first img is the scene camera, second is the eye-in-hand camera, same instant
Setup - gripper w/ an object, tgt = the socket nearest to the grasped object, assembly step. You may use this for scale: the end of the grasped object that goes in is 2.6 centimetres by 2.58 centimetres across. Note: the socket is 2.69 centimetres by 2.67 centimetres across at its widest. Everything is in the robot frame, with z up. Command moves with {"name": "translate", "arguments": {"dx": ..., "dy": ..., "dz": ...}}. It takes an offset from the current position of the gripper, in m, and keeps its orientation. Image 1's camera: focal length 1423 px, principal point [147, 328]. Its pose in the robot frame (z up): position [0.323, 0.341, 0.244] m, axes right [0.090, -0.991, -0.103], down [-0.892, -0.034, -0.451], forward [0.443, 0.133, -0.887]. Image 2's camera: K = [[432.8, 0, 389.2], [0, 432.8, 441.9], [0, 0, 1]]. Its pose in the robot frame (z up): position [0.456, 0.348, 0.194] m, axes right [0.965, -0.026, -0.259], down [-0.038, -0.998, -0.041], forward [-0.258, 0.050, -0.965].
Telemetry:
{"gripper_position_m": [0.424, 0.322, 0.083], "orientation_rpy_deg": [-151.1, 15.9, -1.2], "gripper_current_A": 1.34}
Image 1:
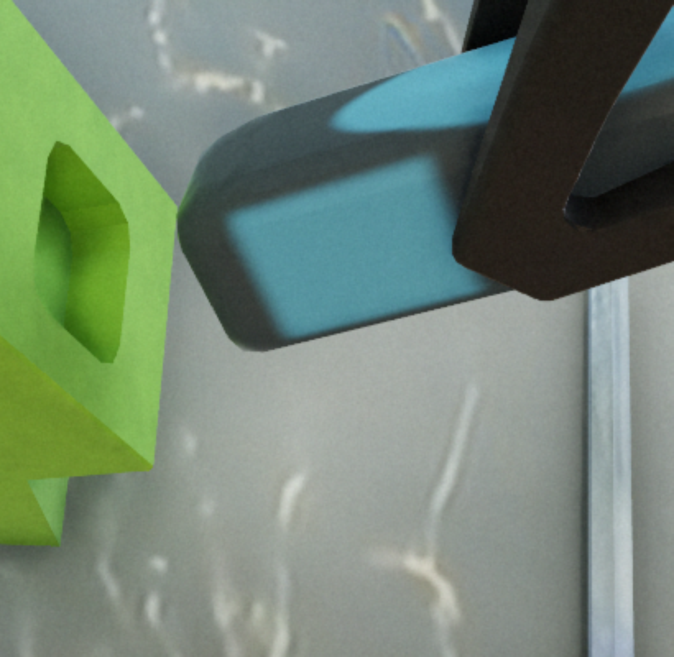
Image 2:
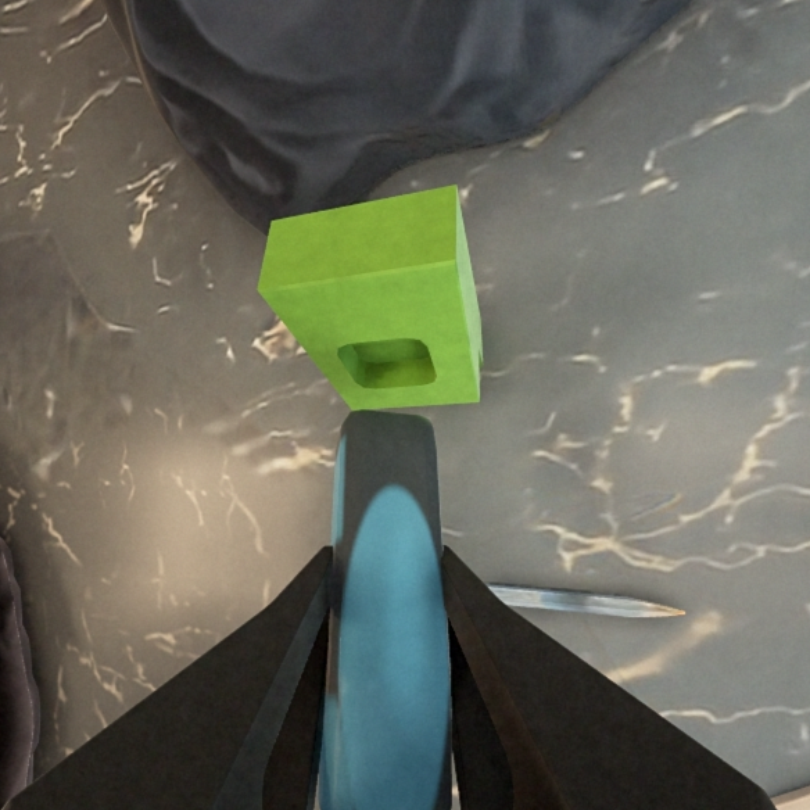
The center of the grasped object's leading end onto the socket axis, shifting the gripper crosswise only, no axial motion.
{"name": "translate", "arguments": {"dx": 0.001, "dy": 0.001, "dz": 0.002}}
